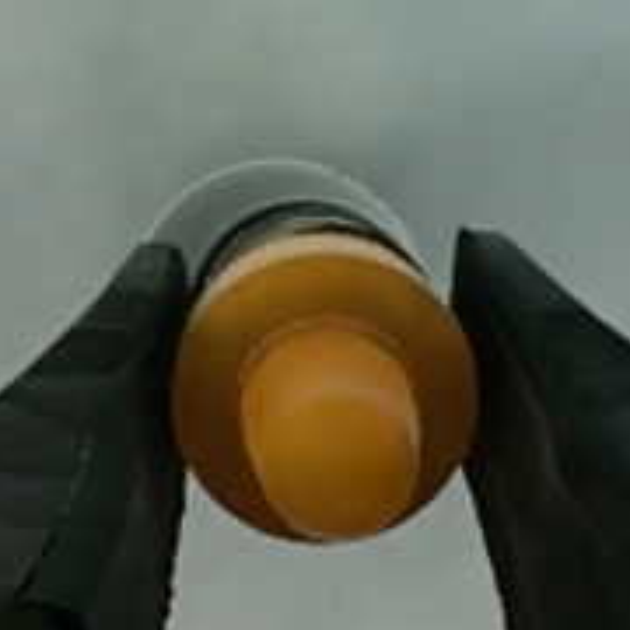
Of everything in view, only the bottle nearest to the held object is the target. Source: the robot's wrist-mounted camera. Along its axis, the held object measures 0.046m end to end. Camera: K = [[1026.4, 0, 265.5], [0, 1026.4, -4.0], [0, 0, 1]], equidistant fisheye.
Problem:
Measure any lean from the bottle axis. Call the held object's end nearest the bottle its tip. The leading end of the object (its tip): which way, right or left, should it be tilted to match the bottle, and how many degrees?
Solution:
Left, 5°
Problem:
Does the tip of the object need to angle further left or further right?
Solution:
Further left
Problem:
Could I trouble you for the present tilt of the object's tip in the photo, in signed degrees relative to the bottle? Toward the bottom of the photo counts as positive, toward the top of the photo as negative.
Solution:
-5°
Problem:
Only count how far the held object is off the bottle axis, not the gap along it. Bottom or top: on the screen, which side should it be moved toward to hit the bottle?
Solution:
top
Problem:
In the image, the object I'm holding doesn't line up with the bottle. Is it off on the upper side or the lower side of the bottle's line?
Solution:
lower
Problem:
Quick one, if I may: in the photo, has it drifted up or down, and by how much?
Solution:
Down, 4.5 mm
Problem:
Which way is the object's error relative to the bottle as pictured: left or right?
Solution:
Left
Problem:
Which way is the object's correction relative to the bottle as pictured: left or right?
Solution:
Right
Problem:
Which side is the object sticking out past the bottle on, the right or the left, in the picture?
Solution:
left
